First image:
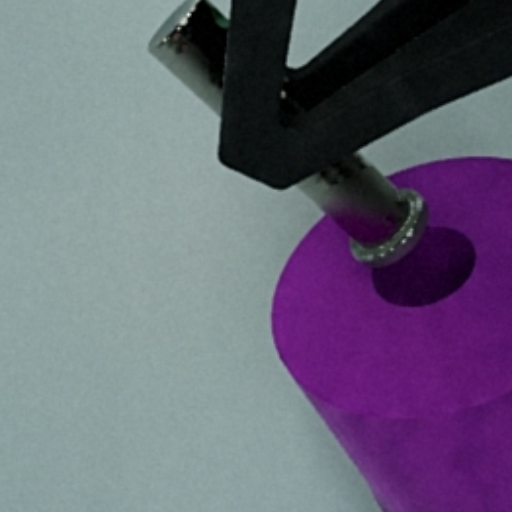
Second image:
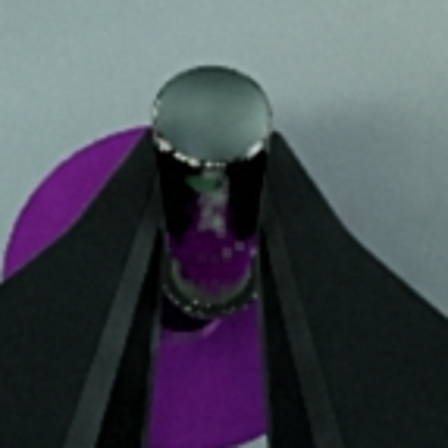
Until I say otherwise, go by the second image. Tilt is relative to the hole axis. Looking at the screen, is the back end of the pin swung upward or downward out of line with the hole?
upward
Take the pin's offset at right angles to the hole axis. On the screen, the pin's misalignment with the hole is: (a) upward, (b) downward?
(a) upward
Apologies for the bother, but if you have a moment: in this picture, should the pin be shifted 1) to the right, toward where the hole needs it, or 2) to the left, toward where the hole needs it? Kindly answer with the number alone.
2
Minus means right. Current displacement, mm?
-8 mm
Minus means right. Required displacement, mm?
8 mm
